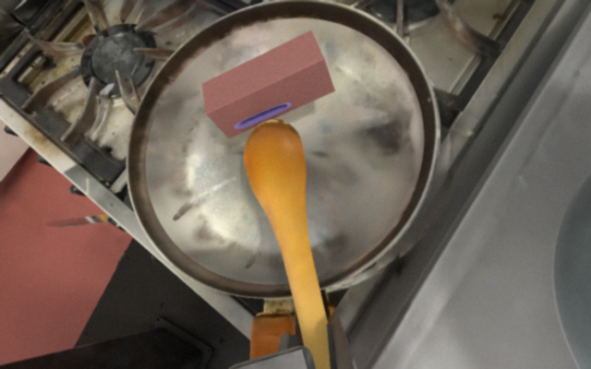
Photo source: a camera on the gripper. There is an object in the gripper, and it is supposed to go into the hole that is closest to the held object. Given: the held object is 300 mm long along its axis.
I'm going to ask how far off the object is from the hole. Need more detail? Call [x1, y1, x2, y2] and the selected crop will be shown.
[170, 80, 410, 320]
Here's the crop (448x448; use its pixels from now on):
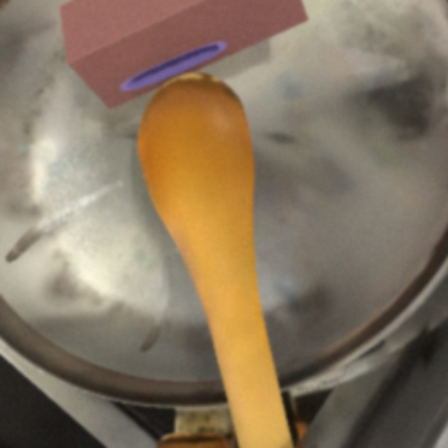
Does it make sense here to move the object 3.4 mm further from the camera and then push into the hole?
No. That move goes the wrong way. Tilt the object's tail end 2° further from the camera, pivoting on its leading end. Shift the object 3.4 mm nearer to the camera. Then push it straight in.
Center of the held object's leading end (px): (177, 79)
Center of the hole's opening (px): (172, 67)
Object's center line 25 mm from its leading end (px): (188, 123)
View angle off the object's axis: 45°
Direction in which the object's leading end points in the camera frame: [-0.22, -0.81, 0.55]
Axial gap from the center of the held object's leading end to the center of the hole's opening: 4.0 mm
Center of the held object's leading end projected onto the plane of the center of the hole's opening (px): (176, 72)
